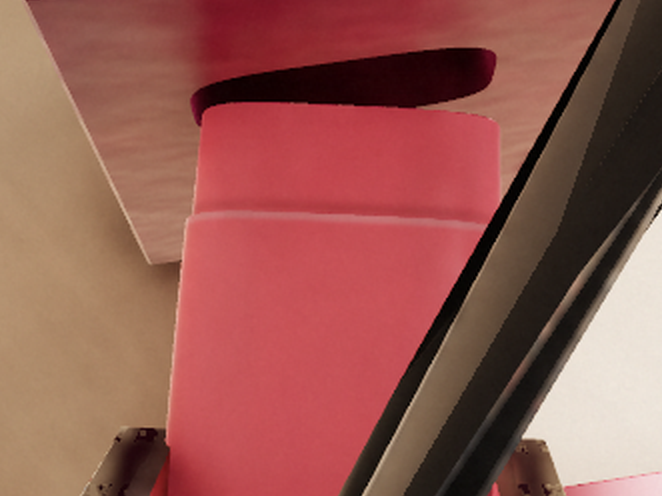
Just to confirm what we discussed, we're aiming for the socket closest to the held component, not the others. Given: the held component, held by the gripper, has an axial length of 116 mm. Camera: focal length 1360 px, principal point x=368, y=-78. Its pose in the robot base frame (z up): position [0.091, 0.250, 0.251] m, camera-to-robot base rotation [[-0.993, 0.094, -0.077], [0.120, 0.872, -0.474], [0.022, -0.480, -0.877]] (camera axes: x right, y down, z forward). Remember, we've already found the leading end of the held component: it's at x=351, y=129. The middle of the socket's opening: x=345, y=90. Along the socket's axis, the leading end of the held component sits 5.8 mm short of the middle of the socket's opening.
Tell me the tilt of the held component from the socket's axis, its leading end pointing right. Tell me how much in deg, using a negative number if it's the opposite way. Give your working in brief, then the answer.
Leading end at x=351, y=129
30 mm back along its center line: x=339, y=355
If it were straight, that would be at x=386, y=352
The difference has a component of 46.2 px left
At about 7.9 px/mm, that's 46.2 / 7.9 = 5.8 mm
Its rear end leans asin(5.8 / 30) = 11° that way, so its leading end points right
So: 11

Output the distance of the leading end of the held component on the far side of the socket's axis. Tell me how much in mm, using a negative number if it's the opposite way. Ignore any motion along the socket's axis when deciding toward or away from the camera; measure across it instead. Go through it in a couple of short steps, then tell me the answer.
Leading end at x=351, y=129, socket at x=345, y=90
Gap along the axis ≈ 5.8 mm
Pushed straight in, it lands at x=345, y=90
Its miss has a component of 0.3 px to the near side
Scale that way ≈ 2.63 px/mm
Offset = 0.3 / 2.63 = 0.1 mm
So: -0.1

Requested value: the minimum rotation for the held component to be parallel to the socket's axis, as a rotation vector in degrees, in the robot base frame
[1, 0, 11]

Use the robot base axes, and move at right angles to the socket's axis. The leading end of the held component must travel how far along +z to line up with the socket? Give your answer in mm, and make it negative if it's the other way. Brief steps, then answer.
Move right ≈ 0.0 mm, along [-1.00, -0.03, 0.06]
Move to the far side ≈ 0.1 mm, along [-0.06, 0.00, -1.00]
z: 0.0 × 0.06 + 0.1 × -1.0 = -0.1 mm
So: -0.1

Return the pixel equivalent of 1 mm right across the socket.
7.2

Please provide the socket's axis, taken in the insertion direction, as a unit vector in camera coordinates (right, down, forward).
[-0.15, -0.87, 0.47]

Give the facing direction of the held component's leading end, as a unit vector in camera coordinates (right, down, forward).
[0.04, -0.88, 0.47]
